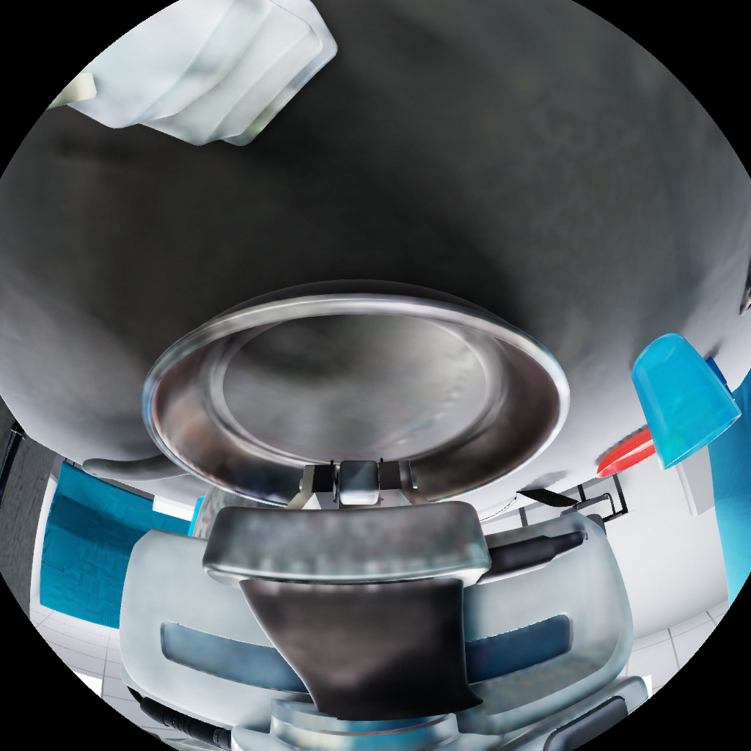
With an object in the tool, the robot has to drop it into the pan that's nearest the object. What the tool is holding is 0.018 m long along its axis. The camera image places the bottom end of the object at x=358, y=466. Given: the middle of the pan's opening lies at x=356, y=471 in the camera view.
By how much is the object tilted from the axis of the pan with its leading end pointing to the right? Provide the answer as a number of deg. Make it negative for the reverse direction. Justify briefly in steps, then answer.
Leading end at x=358, y=466
10 mm back along its center line: x=358, y=484
If it were straight, that would be at x=359, y=485
The difference has a component of 0.3 px to the left
At about 2.06 px/mm, that's 0.3 / 2.06 = 0.1 mm
Its back end leans asin(0.1 / 10) = 1° that way, so its leading end points to the right
Answer: 1
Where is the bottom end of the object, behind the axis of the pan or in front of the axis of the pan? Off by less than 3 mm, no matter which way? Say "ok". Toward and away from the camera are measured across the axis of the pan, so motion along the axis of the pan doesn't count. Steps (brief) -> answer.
Leading end at x=358, y=466, pan at x=356, y=471
Gap along the axis ≈ 3.9 mm
Pushed straight in, it lands at x=358, y=459
Its miss has a component of 12.3 px toward the viewer
Scale that way ≈ 0.64 px/mm
Offset = 12.3 / 0.64 = 19.2 mm
Answer: In front
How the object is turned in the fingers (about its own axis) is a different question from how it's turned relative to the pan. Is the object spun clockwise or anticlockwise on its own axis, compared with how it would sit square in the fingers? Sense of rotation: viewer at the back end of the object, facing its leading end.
Clockwise
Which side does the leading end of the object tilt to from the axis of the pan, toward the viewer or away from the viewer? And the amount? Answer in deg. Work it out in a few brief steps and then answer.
If it were straight, the object would be seen about 70° from end-on
It's seen about 61° from end-on
Its back end leans 70 - 61 = 9° toward the viewer, so its leading end points away from the viewer
Answer: Away, 9 degrees
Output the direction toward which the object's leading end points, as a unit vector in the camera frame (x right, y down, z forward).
[-0.05, -0.68, 0.73]
